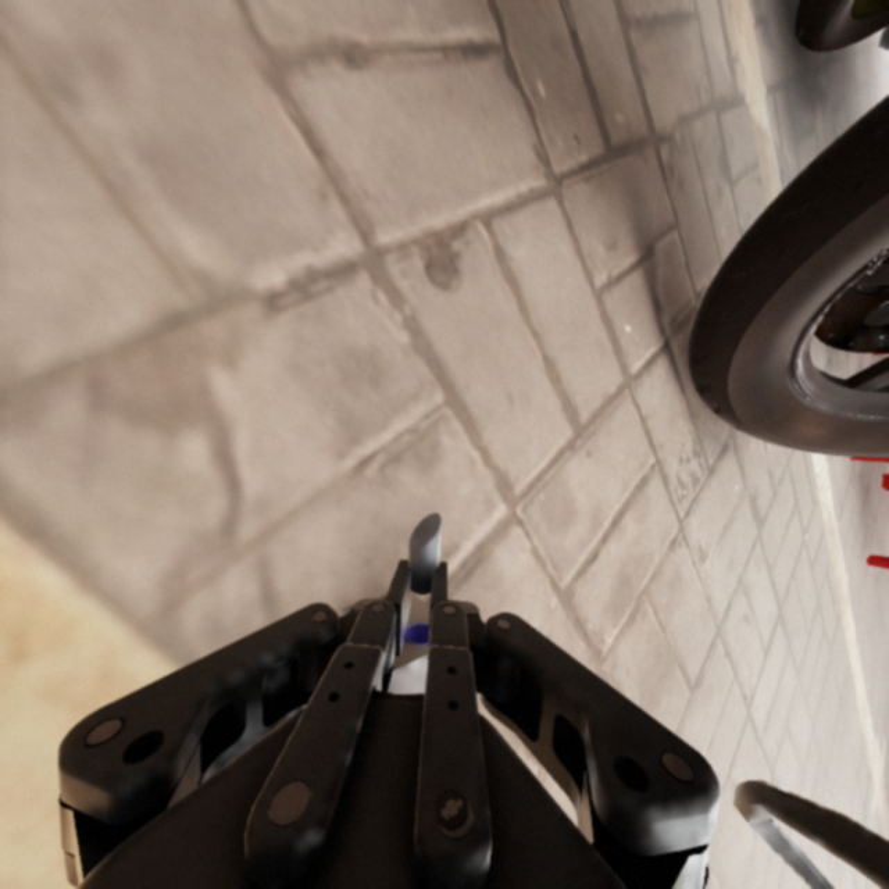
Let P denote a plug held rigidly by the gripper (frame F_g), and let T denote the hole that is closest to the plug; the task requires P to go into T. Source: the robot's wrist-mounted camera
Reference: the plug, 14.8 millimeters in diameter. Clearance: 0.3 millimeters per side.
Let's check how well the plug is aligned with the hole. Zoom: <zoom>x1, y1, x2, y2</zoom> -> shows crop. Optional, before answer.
<zoom>300, 480, 510, 690</zoom>
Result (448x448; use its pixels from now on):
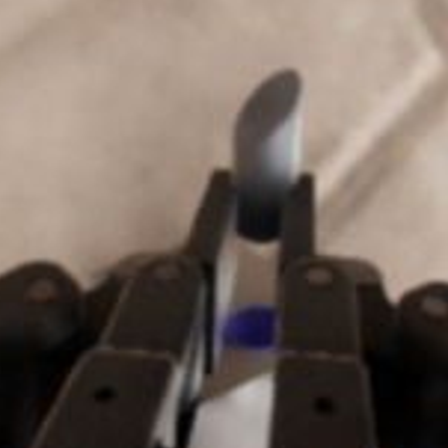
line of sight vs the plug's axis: 55 degrees
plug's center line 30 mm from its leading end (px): (267, 104)
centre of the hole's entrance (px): (259, 327)
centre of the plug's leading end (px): (261, 228)

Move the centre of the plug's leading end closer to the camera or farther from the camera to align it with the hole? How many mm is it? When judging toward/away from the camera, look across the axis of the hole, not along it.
farther, 1.6 mm

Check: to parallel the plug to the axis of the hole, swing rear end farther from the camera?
yes
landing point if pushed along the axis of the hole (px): (256, 331)
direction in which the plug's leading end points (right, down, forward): [-0.05, 0.99, 0.16]
